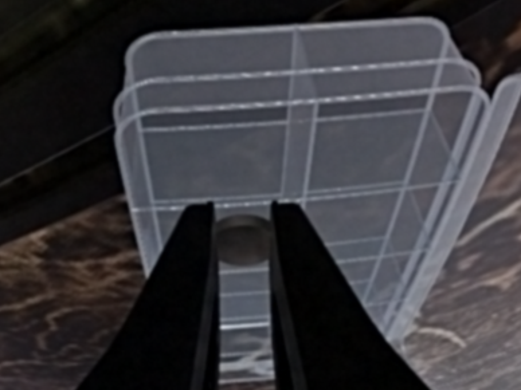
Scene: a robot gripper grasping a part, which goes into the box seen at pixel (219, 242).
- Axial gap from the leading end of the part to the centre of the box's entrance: 5 mm
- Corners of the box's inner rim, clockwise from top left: (134, 210), (301, 200), (292, 266), (149, 274)
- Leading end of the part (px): (243, 229)
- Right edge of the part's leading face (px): (277, 228)
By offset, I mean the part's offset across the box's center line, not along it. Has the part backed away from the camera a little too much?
No
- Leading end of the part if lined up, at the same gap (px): (221, 264)
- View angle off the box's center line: 58°
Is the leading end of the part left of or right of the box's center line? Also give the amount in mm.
Right, 4 mm
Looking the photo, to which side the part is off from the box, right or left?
Right
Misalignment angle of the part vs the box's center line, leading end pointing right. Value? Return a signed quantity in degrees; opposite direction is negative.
+4
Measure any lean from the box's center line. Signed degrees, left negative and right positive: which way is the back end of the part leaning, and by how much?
-4°
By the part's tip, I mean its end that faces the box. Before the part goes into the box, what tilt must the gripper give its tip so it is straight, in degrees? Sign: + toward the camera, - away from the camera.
+5°
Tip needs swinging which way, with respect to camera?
Toward the camera.
